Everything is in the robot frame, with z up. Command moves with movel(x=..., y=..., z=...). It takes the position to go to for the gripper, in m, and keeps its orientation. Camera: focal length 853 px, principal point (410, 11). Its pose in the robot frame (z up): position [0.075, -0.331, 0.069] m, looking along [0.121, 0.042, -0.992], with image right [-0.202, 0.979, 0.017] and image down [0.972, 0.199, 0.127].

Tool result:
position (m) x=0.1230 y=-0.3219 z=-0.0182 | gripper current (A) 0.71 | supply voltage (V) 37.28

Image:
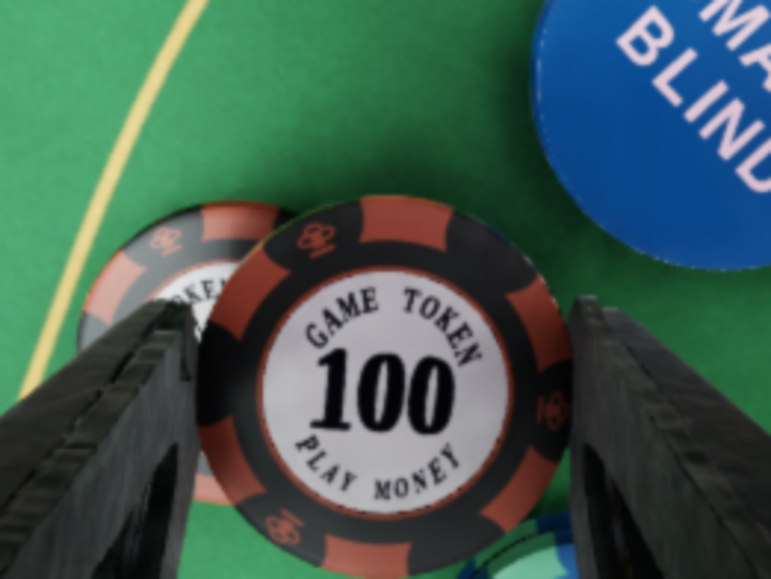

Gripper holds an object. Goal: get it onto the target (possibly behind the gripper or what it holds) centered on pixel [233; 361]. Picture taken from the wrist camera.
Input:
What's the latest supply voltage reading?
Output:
37.28 V
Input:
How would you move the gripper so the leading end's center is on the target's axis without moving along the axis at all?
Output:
movel(x=0.1332, y=-0.3394, z=-0.0182)
